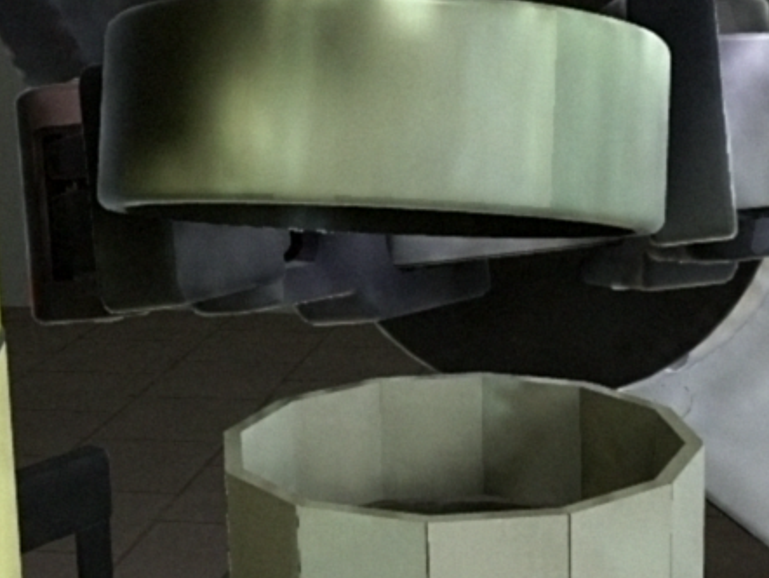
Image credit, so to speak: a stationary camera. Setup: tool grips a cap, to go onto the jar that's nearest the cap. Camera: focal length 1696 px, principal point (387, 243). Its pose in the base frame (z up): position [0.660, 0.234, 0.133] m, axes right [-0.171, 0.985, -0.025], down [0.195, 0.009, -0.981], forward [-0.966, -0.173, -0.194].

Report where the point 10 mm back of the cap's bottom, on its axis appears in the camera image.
(385, 95)

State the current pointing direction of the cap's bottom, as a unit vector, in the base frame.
[0.24, -0.03, -0.97]

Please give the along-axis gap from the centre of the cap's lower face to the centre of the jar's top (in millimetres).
18 mm

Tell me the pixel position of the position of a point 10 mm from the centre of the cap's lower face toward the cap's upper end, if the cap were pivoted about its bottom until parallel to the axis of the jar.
(375, 95)

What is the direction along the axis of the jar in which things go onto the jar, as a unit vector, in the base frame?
[0.00, 0.00, -1.00]

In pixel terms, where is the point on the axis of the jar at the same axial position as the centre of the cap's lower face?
(453, 221)

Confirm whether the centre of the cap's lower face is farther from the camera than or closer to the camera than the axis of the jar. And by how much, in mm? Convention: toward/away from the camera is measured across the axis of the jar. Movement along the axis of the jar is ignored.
0 mm

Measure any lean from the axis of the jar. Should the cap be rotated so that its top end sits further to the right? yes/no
no

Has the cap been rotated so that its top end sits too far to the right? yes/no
yes

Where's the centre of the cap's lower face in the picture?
(379, 222)

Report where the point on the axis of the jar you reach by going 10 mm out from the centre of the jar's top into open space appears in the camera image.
(454, 315)

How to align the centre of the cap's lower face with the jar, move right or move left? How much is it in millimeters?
right, 6 mm

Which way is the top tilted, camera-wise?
Away from the camera.

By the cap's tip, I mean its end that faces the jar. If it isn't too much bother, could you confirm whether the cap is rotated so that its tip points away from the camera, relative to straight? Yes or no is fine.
No

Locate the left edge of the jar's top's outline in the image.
(216, 442)

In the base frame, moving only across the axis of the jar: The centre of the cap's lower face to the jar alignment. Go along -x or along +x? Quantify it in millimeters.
-x, 1 mm

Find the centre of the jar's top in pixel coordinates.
(456, 437)

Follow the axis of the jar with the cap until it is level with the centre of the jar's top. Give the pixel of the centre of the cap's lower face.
(385, 438)
